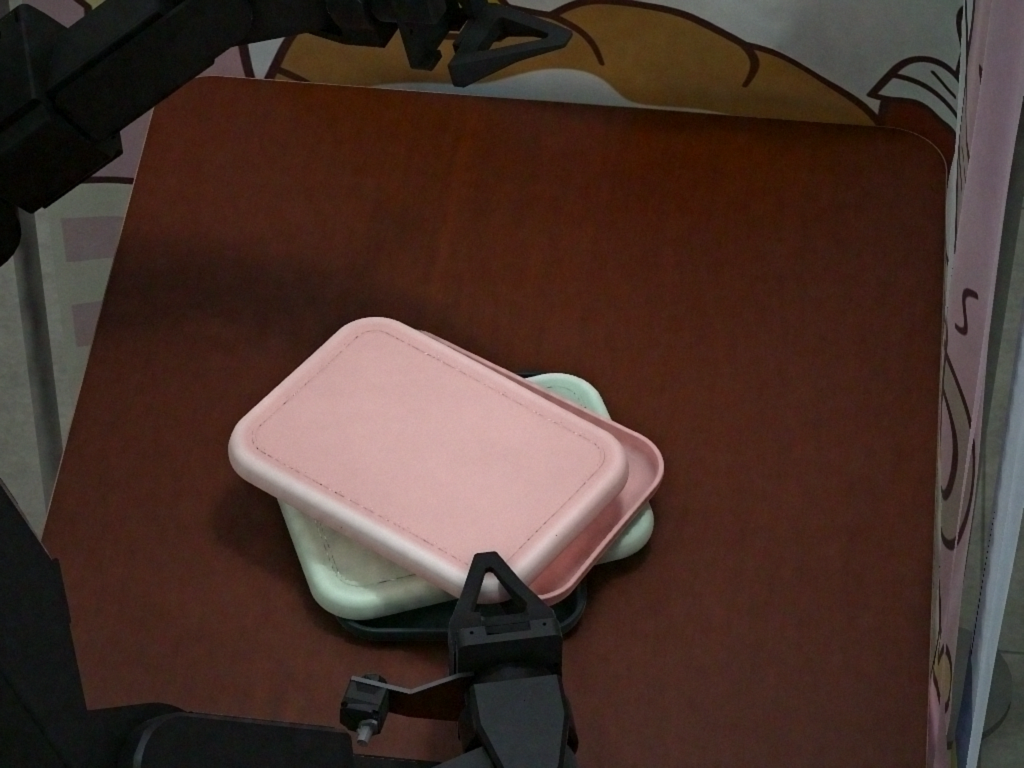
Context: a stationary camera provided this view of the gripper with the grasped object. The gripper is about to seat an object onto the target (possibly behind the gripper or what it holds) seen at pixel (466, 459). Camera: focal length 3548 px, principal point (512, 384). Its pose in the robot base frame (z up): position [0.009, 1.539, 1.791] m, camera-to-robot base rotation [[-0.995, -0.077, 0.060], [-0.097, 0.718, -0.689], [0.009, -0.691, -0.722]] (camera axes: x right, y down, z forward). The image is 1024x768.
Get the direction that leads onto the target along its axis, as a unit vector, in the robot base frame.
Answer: [0.00, 0.00, -1.00]
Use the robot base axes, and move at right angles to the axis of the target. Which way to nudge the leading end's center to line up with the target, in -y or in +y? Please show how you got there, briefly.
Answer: Move right ≈ 24.9 mm, along [-0.99, -0.11, 0.00]
Move away from the camera ≈ 18.5 mm, along [0.11, -0.99, 0.00]
y: 24.9 × -0.11 + 18.5 × -0.99 = -21.1 mm
Final answer: -y
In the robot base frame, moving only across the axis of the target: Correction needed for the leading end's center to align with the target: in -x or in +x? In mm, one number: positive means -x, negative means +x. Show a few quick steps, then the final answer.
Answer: Move right ≈ 24.9 mm, along [-0.99, -0.11, 0.00]
Move away from the camera ≈ 18.5 mm, along [0.11, -0.99, 0.00]
x: 24.9 × -0.99 + 18.5 × 0.11 = -22.6 mm
Final answer: 22.6
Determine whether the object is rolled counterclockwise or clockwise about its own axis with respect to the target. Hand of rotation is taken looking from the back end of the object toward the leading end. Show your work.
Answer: Across its leading end, its midline runs from (288, 384) to (574, 541)
Matched to the target, that would run from (282, 389) to (579, 535)
So it's rolled about 3° clockwise
Final answer: Clockwise
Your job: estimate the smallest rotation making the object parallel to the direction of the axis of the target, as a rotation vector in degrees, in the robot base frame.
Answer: [0, -1, 0]
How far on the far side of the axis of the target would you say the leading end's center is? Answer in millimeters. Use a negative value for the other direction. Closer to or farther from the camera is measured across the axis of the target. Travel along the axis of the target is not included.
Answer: -18.5
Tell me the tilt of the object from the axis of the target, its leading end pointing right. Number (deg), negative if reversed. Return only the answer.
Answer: 1
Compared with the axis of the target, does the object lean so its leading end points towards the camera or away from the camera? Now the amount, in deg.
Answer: 0°
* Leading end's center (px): (428, 461)
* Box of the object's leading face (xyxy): [207, 312, 649, 623]
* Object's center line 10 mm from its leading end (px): (428, 451)
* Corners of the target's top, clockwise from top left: (392, 313), (684, 454), (545, 616), (246, 463)
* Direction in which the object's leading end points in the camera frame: [0.00, 0.69, 0.72]
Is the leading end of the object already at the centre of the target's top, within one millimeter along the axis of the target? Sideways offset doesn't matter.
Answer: No
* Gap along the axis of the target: 18.4 mm
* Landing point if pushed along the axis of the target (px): (428, 480)
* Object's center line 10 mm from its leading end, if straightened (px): (428, 451)
